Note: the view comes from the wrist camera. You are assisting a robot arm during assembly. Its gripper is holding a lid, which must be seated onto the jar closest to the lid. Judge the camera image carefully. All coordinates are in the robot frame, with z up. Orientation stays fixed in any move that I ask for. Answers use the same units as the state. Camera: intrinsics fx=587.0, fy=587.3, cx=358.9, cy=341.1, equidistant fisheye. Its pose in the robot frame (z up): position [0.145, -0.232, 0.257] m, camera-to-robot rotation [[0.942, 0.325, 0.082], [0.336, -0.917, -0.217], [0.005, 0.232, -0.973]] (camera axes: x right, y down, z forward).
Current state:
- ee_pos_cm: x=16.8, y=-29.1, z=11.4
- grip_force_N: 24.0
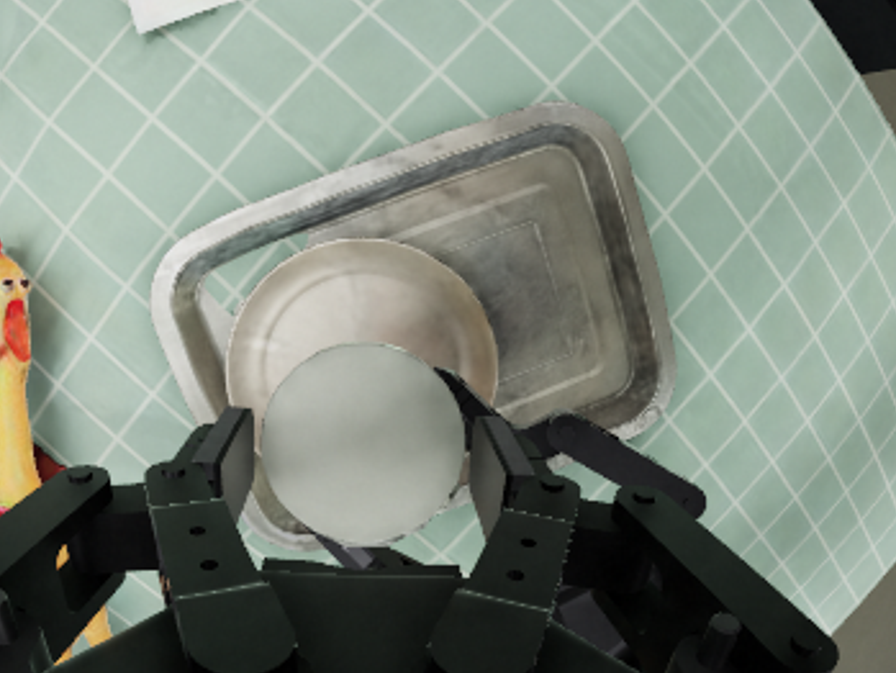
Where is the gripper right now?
x=16.8, y=-29.1, z=11.4
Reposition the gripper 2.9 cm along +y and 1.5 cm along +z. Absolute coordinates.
x=16.8, y=-26.2, z=12.9
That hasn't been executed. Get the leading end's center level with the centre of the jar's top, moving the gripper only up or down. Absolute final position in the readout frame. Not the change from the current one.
x=16.8, y=-29.1, z=10.7
